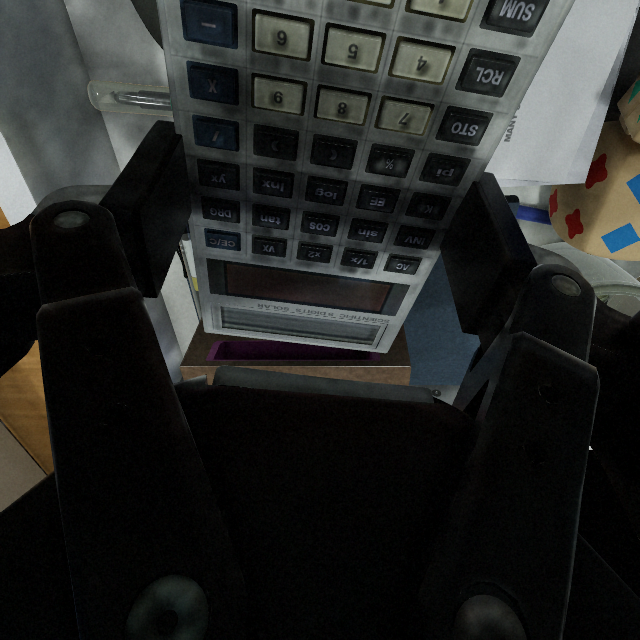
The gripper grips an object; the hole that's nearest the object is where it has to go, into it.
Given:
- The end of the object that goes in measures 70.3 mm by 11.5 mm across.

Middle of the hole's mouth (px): (293, 350)
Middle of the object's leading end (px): (298, 331)
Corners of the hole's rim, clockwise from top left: (220, 341), (371, 340), (372, 359), (213, 359)
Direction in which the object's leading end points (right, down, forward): [-0.15, 0.58, 0.80]
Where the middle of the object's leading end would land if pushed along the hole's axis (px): (302, 374)
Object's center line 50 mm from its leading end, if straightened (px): (286, 209)
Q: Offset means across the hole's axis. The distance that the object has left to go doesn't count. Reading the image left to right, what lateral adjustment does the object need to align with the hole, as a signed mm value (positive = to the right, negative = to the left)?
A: -3 mm
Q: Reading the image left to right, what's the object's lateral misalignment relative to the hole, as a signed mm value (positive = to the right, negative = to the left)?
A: +3 mm
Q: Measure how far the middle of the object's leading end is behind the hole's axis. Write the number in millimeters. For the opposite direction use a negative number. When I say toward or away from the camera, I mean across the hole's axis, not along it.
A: -16
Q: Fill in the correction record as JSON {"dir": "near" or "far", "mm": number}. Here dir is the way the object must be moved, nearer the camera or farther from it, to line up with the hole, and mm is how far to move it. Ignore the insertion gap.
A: {"dir": "far", "mm": 16}
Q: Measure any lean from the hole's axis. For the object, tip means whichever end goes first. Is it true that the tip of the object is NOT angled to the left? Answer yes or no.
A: no
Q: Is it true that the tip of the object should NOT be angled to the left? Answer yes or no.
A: yes
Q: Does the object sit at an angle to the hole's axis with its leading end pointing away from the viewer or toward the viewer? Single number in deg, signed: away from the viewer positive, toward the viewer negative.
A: +17
